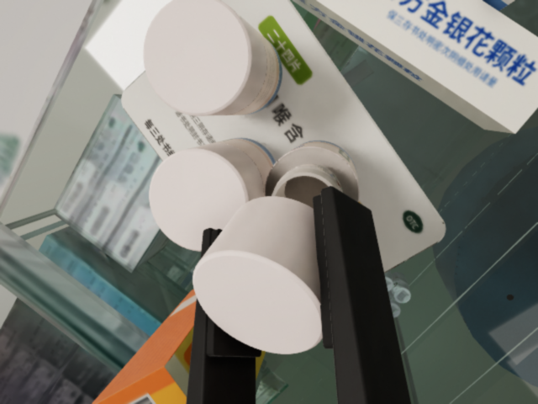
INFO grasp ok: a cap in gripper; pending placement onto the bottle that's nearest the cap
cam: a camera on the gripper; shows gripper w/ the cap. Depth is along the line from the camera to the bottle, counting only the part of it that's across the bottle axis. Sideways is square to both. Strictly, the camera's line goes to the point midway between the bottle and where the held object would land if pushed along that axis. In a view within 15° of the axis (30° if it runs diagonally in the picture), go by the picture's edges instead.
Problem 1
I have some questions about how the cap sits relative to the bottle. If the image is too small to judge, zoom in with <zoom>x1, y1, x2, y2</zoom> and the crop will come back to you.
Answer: <zoom>180, 100, 430, 350</zoom>
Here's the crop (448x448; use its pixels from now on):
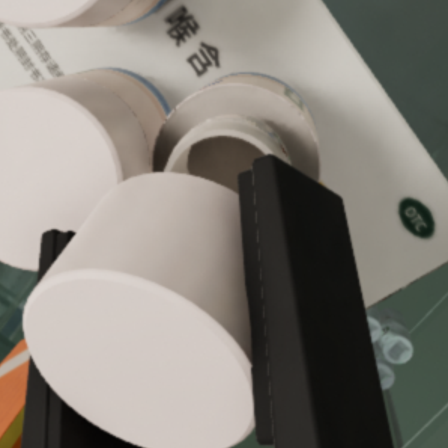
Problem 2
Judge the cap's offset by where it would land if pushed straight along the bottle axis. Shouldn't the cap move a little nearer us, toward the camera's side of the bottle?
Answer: Yes
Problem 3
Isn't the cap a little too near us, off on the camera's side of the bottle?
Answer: No
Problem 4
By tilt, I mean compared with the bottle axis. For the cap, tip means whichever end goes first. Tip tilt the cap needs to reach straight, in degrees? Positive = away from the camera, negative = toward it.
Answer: +25°
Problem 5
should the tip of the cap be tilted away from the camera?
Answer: yes
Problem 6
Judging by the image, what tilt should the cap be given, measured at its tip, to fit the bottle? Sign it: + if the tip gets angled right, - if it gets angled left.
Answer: -2°
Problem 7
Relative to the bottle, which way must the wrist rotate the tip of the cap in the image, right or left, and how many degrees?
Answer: Left, 2 degrees
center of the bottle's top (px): (223, 192)
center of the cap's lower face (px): (190, 263)
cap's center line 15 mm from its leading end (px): (160, 320)
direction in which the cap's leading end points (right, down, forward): [0.37, -0.55, 0.75]
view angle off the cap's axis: 46 degrees
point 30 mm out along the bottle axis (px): (203, 235)
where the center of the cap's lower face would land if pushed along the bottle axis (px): (204, 233)
